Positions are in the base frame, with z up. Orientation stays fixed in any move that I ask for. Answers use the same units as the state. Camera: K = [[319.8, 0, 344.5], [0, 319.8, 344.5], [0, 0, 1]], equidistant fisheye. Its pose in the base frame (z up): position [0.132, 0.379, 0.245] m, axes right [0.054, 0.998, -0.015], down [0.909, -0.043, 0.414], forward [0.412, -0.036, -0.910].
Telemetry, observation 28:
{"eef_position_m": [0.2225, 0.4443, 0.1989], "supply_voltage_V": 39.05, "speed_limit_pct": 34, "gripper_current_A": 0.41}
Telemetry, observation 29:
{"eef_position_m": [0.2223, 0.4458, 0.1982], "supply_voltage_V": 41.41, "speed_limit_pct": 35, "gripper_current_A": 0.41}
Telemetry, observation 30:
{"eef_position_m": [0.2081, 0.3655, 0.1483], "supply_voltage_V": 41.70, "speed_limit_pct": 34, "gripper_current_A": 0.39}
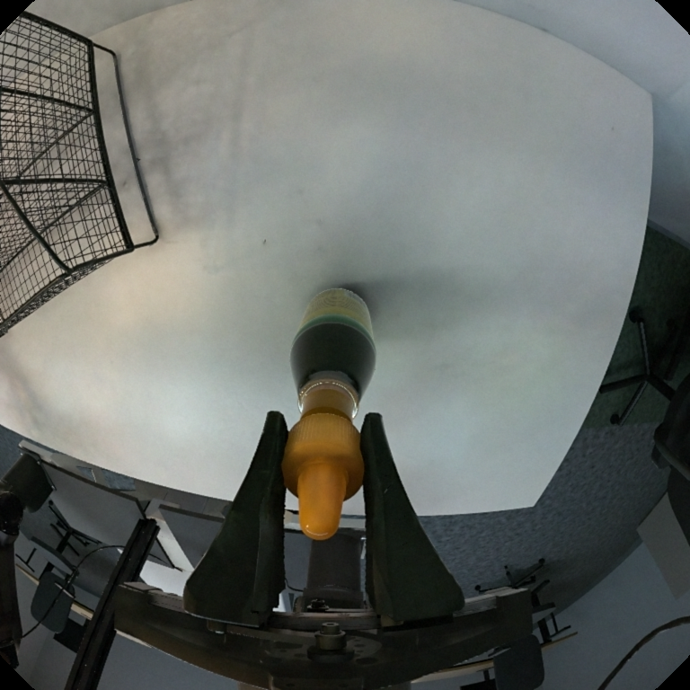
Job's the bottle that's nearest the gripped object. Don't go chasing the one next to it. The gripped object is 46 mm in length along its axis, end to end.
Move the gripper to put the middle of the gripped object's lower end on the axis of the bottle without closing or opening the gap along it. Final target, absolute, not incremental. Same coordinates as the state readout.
[0.2141, 0.3642, 0.1483]
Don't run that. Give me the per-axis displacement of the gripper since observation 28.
[-0.0144, -0.0788, -0.0506]
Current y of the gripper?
0.3655
